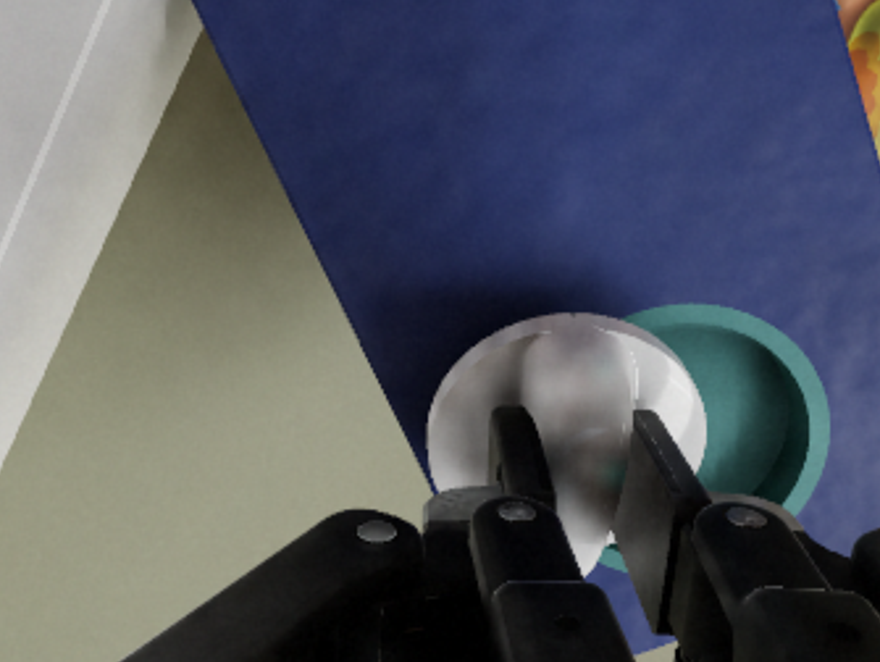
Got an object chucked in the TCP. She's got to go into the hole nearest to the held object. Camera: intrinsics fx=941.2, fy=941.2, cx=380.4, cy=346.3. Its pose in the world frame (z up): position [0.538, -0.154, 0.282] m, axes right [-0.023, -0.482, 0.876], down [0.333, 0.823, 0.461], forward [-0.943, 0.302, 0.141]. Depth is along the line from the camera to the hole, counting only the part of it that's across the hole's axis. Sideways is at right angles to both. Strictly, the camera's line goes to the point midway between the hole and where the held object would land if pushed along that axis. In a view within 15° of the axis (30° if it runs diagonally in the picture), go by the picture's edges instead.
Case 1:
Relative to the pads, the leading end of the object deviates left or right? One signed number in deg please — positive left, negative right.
+1
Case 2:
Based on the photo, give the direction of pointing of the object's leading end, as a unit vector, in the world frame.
[-0.98, -0.15, -0.10]
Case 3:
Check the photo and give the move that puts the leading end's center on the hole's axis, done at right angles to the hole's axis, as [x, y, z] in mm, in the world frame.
[0.0, -5.5, 25.2]
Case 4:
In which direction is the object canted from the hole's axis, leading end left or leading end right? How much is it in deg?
right, 5°
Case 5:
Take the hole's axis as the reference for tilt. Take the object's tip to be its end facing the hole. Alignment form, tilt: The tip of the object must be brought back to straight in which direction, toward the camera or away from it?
The tip must be brought back 9° away from the camera.
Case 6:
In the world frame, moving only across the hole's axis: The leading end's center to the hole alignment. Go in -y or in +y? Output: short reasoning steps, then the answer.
Move right ≈ 18.1 mm, along [0.00, -0.84, 0.54]
Move away from the camera ≈ 18.3 mm, along [0.00, 0.54, 0.84]
y: 18.1 × -0.84 + 18.3 × 0.54 = -5.3 mm
Answer: -y
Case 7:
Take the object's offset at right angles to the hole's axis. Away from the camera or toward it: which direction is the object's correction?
Away from the camera.
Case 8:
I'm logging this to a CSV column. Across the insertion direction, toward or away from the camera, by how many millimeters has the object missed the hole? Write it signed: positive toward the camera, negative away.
18.3
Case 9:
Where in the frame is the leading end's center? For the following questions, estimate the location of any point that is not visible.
x=561, y=431
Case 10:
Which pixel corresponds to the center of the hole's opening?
x=676, y=447
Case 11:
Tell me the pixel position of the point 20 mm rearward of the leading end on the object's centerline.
x=579, y=500
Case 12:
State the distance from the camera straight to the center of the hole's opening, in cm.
19.7 cm
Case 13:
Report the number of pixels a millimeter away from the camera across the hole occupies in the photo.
4.5
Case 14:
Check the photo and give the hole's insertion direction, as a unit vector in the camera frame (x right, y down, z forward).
[0.02, -0.33, 0.94]
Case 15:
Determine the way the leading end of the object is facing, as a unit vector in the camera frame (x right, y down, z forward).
[0.01, -0.50, 0.87]
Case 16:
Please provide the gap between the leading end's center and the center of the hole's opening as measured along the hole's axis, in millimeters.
9.2 mm
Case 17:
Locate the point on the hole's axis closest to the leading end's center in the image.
x=689, y=468
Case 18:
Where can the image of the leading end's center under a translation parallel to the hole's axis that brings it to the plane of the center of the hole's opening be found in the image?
x=554, y=412
